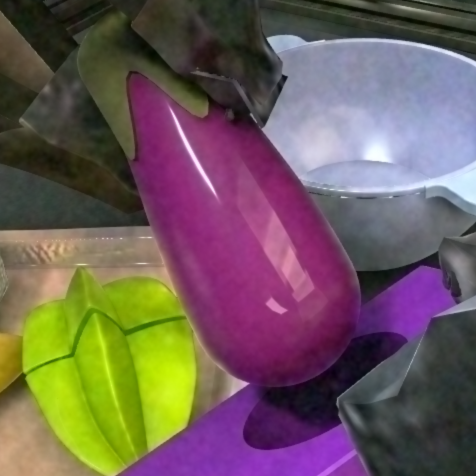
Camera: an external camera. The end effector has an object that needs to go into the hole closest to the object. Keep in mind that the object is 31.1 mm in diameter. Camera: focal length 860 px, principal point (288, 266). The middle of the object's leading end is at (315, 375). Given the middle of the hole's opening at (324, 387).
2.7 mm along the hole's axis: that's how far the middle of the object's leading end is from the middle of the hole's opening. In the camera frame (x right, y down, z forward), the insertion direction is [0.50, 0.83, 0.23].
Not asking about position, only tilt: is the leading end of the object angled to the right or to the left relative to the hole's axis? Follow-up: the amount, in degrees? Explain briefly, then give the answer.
Leading end at (315, 375)
50 mm back along its center line: (184, 132)
If it were straight, that would be at (168, 137)
The difference has a component of 16.4 px to the right
At about 5.74 px/mm, that's 16.4 / 5.74 = 2.9 mm
Its rear end leans asin(2.9 / 50) = 3° that way, so its leading end points to the left
Answer: 3° left
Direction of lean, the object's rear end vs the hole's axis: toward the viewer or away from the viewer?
Away
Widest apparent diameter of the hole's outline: 191 px
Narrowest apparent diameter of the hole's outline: 71 px
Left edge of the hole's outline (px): (243, 437)
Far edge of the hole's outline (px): (307, 360)
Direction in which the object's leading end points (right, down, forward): [0.47, 0.88, 0.02]
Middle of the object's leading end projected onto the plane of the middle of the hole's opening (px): (322, 387)
